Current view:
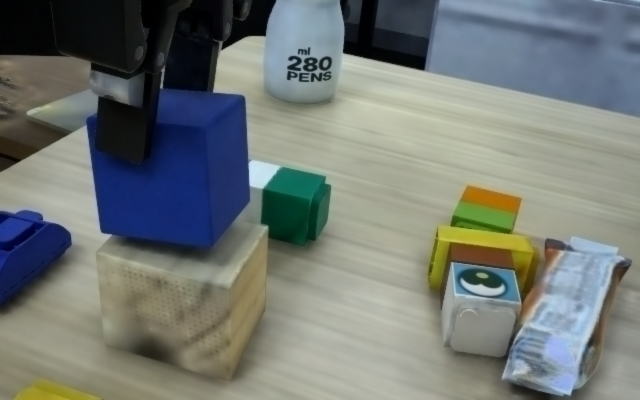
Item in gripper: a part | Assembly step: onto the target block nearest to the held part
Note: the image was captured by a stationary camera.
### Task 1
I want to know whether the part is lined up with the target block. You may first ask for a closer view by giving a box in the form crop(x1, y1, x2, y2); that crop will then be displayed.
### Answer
crop(30, 0, 380, 350)
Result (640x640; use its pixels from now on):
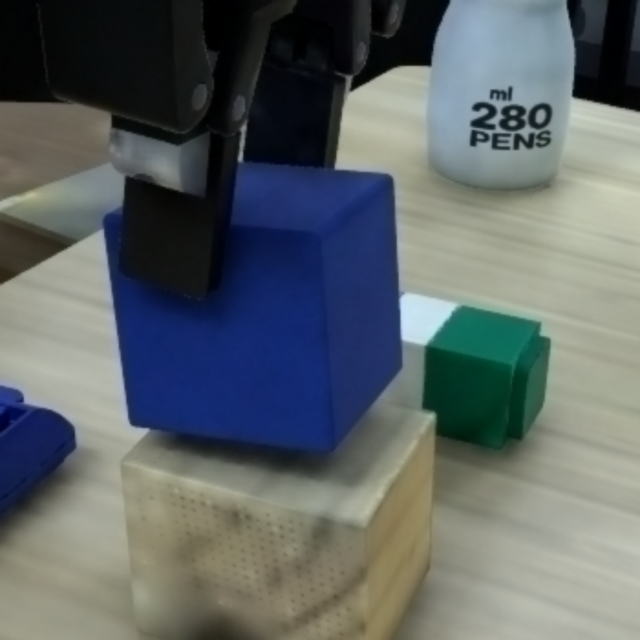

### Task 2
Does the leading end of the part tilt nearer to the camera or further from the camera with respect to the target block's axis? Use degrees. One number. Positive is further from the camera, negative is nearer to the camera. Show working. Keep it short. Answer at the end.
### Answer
If it were straight, the part would be seen about 59° from end-on
It's seen about 66° from end-on
Its upper end leans 66 - 59 = 7° further from the camera, so its leading end points nearer to the camera
So: -7

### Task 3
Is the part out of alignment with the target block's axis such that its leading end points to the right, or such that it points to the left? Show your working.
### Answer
Leading end at [272, 398]
50 mm back along its center line: [255, 201]
If it were straight, that would be at [272, 209]
The difference has a component of 17.4 px to the left
At about 4.47 px/mm, that's 17.4 / 4.47 = 3.9 mm
Its upper end leans asin(3.9 / 50) = 4° that way, so its leading end points to the right
So: right

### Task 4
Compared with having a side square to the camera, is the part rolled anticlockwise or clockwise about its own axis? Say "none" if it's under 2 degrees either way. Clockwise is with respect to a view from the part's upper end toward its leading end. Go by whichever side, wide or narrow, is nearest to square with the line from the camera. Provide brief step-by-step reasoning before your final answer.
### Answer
Across its leading end, its midline runs from [173, 386] to [375, 412]
Square to the camera, that would run from [158, 408] to [383, 389]
So it's rolled about 28° clockwise
So: clockwise

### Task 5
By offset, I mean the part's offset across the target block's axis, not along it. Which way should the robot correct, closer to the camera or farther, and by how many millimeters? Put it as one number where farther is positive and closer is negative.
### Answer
-5.6 mm
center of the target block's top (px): [286, 434]
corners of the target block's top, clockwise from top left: [107, 458], [219, 357], [448, 412], [365, 527]
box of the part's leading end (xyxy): [117, 348, 413, 458]
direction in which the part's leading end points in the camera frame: [0.00, 0.92, 0.40]
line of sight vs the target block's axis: 58 degrees
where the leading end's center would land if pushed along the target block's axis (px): [272, 422]
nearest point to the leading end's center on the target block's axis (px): [286, 410]
